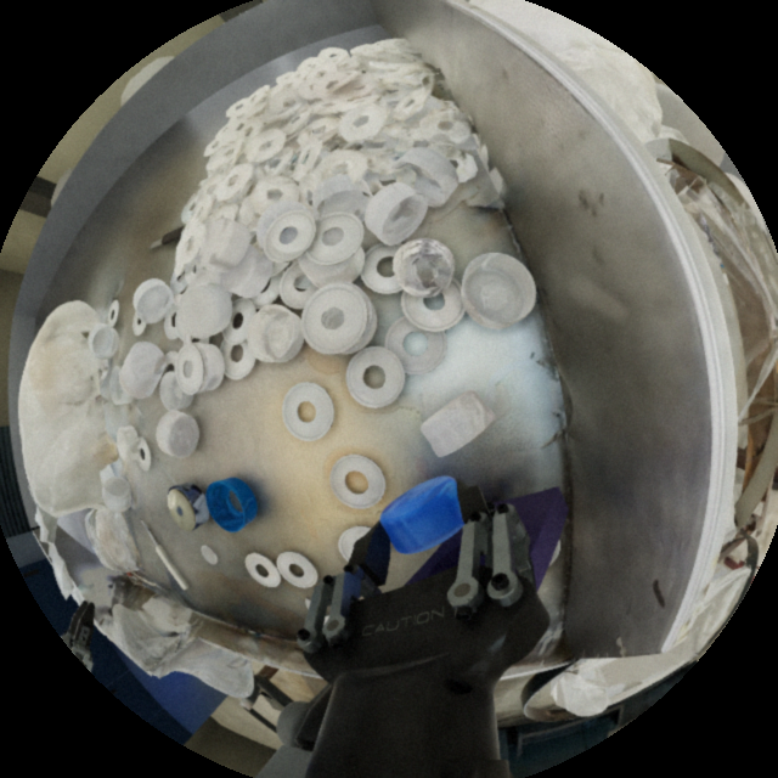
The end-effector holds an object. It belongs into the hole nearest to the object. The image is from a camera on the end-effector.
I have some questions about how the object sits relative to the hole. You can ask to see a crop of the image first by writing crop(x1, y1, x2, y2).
crop(370, 430, 590, 650)
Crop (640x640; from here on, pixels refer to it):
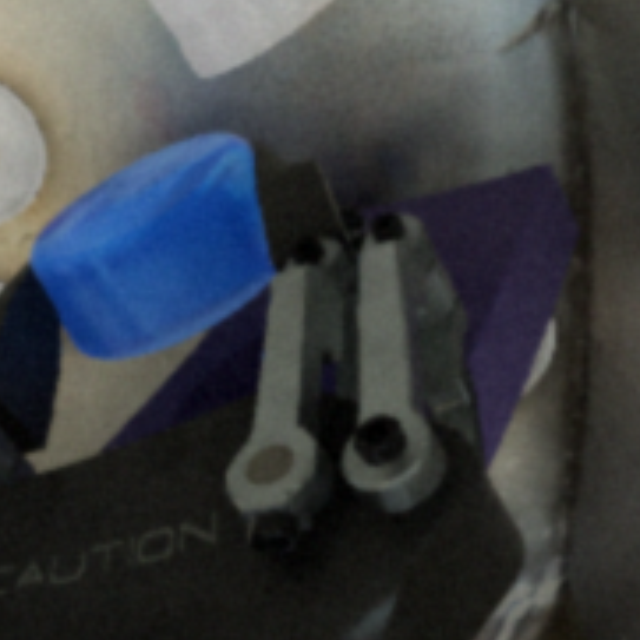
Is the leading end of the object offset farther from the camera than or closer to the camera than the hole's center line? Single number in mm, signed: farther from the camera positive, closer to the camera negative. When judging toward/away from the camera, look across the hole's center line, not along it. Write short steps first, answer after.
Leading end at (185, 280), hole at (284, 394)
Gap along the axis ≈ 28.4 mm
Pushed straight in, it lands at (242, 367)
Its miss has a component of 44.8 px farther from the camera
Scale that way ≈ 2.15 px/mm
Offset = 44.8 / 2.15 = 20.8 mm
So: 20.8
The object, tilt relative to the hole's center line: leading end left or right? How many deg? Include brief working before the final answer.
Leading end at (185, 280)
20 mm back along its center line: (143, 211)
If it were straight, that would be at (141, 212)
The difference has a component of 2.0 px right
At about 4.47 px/mm, that's 2.0 / 4.47 = 0.4 mm
Its back end leans asin(0.4 / 20) = 1° that way, so its leading end points left
So: left, 1°
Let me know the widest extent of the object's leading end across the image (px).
255 px
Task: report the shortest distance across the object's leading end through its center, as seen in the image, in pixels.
94 px
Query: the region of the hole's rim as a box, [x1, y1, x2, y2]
[163, 305, 412, 495]
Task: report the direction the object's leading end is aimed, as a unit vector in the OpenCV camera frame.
[0.50, 0.86, -0.11]
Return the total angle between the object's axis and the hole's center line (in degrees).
1°
